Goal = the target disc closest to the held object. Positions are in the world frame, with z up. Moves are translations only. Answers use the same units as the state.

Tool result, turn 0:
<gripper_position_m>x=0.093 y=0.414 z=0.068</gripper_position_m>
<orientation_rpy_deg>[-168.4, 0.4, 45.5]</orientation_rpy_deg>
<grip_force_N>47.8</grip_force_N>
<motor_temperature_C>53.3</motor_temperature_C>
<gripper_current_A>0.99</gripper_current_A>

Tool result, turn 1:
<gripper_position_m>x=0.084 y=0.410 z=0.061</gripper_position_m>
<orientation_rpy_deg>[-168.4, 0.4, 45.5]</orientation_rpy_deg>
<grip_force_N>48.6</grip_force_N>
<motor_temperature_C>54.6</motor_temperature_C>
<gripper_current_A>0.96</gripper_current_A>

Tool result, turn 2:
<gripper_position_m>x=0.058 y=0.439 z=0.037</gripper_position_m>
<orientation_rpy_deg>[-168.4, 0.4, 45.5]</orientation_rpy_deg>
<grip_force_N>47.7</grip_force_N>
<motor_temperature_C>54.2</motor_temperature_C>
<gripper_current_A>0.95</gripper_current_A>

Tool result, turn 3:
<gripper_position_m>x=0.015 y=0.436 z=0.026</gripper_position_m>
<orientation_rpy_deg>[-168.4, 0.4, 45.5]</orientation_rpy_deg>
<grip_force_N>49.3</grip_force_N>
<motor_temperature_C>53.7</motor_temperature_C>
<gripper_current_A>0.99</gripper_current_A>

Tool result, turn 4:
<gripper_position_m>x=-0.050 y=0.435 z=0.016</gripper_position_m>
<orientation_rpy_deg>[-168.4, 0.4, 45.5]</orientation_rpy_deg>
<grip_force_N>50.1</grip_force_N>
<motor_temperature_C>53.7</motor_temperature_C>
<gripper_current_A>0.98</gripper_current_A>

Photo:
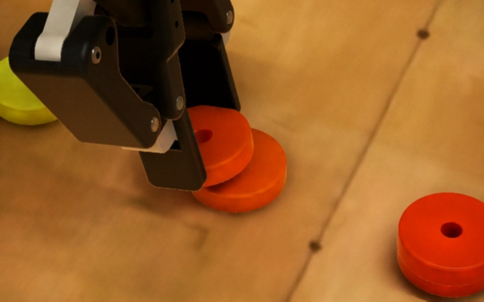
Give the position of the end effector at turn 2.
x=0.058 y=0.439 z=0.037
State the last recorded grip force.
50.1 N
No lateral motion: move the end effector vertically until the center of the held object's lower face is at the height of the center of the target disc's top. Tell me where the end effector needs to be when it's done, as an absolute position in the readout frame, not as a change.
x=-0.050 y=0.435 z=0.011
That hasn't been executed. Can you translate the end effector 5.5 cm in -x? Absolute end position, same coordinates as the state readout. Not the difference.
x=-0.105 y=0.435 z=0.016
